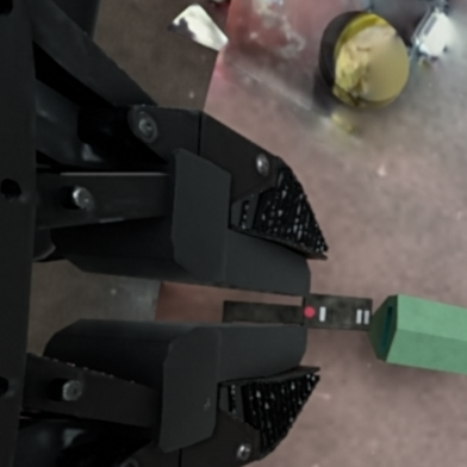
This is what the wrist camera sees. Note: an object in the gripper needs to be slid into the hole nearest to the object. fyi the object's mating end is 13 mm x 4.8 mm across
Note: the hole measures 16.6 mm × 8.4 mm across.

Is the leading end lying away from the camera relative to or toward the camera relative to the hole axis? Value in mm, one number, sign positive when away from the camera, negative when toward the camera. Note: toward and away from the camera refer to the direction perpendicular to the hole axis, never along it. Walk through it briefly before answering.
Leading end at (370, 314), hole at (387, 327)
Gap along the axis ≈ 4.7 mm
Pushed straight in, it lands at (382, 316)
Its miss has a component of 7.0 px away from the camera
Scale that way ≈ 0.62 px/mm
Offset = 7.0 / 0.62 = 11.3 mm
Answer: 11.3
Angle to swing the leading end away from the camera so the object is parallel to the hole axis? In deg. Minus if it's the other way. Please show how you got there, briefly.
If it were straight, the object would be seen about 78° from end-on
It's seen about 70° from end-on
Its rear end leans 78 - 70 = 8° toward the camera, so its leading end points away from the camera
Answer: -8
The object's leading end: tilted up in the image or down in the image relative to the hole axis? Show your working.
Leading end at (370, 314)
50 mm back along its center line: (229, 304)
If it were straight, that would be at (230, 287)
The difference has a component of 16.6 px down in the image
At about 2.86 px/mm, that's 16.6 / 2.86 = 5.8 mm
Its rear end leans asin(5.8 / 50) = 7° that way, so its leading end points up in the image
Answer: Up
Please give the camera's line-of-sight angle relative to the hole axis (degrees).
76°
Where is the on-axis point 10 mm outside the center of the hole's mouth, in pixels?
(360, 322)
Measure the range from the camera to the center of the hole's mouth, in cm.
20.8 cm
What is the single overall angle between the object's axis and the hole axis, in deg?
11°
